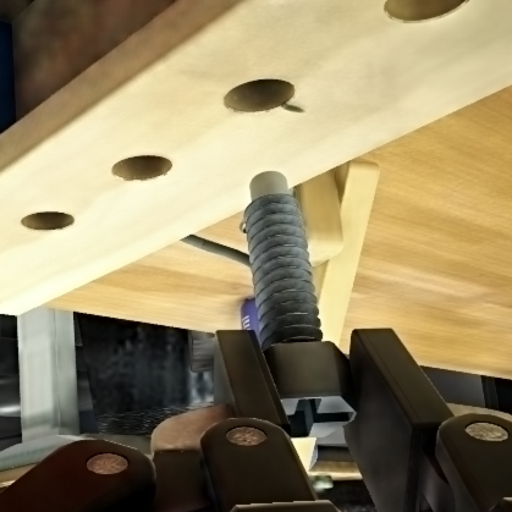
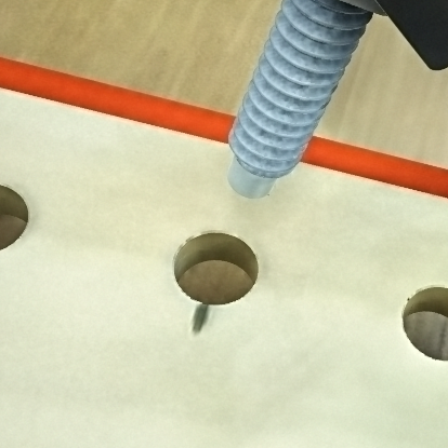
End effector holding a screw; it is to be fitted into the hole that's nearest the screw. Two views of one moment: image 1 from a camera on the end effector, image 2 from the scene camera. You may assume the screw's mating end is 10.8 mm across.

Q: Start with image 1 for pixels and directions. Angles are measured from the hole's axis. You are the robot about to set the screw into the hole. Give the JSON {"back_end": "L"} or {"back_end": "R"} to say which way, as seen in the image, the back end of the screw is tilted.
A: {"back_end": "R"}
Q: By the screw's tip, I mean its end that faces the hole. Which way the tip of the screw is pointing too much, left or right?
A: It points too much to the left.
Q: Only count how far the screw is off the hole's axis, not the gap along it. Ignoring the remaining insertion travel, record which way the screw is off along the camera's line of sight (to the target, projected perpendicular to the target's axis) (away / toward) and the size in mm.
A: Toward, 5.7 mm
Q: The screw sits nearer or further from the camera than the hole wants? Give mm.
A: Nearer, 5.7 mm.
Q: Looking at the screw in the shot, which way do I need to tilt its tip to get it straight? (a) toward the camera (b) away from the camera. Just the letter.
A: a
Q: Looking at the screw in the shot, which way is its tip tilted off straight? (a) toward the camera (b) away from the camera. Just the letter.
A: b
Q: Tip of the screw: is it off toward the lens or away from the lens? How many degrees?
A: Away from the lens, 16°
